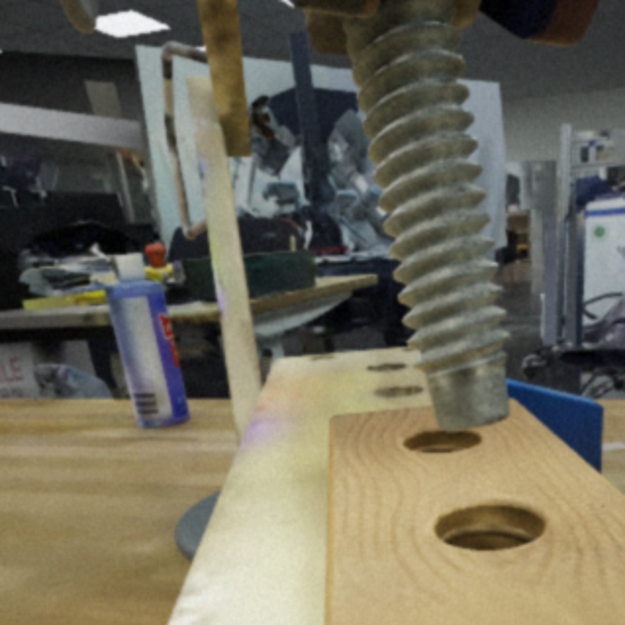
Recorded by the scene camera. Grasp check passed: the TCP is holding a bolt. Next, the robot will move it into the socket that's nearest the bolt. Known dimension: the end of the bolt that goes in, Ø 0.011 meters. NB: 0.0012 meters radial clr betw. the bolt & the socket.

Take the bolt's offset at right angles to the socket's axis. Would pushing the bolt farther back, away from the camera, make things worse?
No
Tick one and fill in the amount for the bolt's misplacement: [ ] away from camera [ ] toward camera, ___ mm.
Toward camera, 1.3 mm
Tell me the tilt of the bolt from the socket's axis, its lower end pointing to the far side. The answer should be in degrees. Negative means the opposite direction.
-8
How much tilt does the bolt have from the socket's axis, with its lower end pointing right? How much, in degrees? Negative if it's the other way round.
8
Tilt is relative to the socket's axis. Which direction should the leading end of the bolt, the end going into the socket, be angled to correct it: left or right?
left
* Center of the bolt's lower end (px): (474,424)
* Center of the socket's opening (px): (489,524)
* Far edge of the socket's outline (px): (487,502)
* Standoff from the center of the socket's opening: 13.2 mm
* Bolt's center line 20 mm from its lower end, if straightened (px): (466,235)
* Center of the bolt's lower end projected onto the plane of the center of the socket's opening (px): (478,529)
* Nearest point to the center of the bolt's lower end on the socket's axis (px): (485,421)
